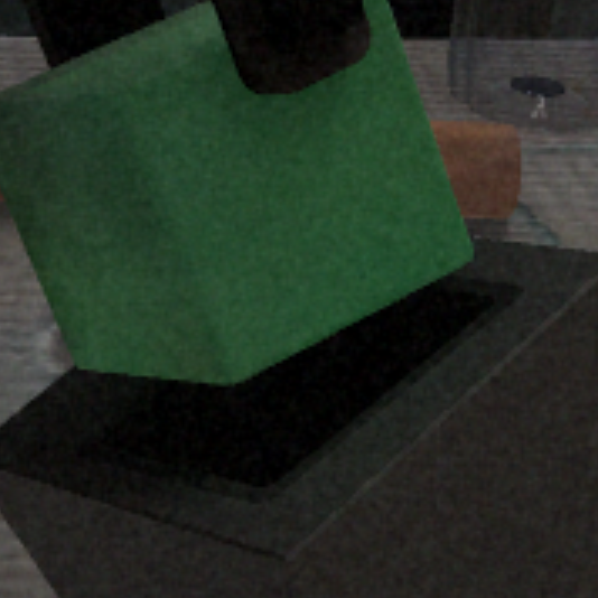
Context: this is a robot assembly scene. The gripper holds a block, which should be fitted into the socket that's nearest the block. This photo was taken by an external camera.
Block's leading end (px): x=272, y=316
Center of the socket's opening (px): x=293, y=372
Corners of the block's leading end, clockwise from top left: x=73, y=371, x=299, y=251, x=480, y=258, x=240, y=393
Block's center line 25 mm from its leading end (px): x=222, y=182
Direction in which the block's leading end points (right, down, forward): [0.30, 0.88, 0.37]
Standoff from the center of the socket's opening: 6.9 mm
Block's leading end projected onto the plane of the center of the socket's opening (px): x=290, y=347
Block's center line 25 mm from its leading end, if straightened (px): x=204, y=197
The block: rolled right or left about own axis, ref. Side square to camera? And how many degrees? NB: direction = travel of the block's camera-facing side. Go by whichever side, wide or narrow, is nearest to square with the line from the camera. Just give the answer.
29° right
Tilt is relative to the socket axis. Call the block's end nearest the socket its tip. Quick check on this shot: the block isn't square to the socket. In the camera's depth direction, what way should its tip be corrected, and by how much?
Away from the camera, 8°
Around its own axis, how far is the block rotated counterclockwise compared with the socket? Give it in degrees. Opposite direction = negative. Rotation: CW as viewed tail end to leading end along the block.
1
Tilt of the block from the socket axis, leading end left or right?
Left
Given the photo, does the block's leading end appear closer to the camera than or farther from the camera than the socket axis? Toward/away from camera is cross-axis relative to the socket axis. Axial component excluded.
Farther
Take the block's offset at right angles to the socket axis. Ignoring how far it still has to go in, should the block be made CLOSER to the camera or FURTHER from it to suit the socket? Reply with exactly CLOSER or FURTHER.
CLOSER
